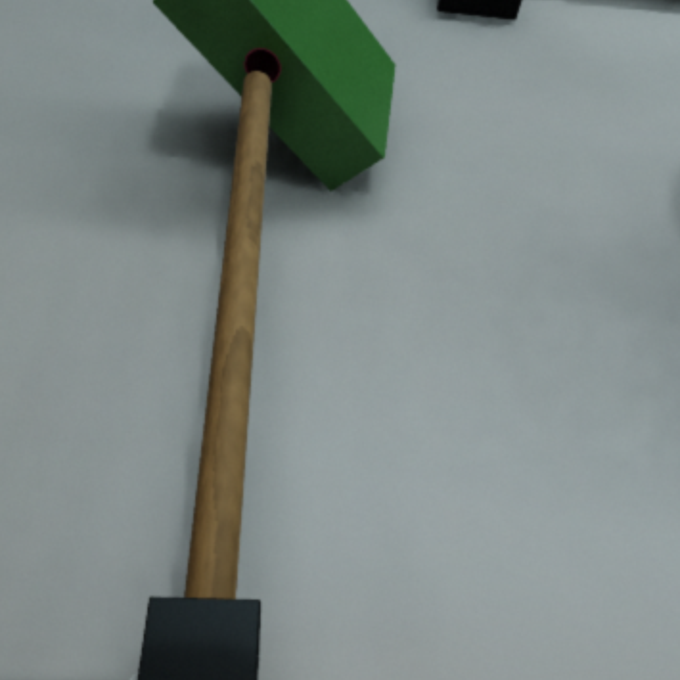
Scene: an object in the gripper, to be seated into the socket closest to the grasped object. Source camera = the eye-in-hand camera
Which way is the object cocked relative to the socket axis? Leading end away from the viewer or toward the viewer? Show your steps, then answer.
If it were straight, the object would be seen about 33° from end-on
It's seen about 29° from end-on
Its tail end leans 33 - 29 = 4° toward the viewer, so its leading end points away from the viewer
Answer: Away
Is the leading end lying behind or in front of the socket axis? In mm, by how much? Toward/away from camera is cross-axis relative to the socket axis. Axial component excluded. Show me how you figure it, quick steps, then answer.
Leading end at (257, 82), socket at (262, 66)
Gap along the axis ≈ 3.5 mm
Pushed straight in, it lands at (259, 75)
Its miss has a component of 9.7 px away from the viewer
Scale that way ≈ 3.29 px/mm
Offset = 9.7 / 3.29 = 2.9 mm
Answer: 2.9 mm behind
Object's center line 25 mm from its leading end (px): (253, 133)
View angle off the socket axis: 32 degrees
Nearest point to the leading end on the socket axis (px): (260, 73)
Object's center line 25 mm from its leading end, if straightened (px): (241, 136)
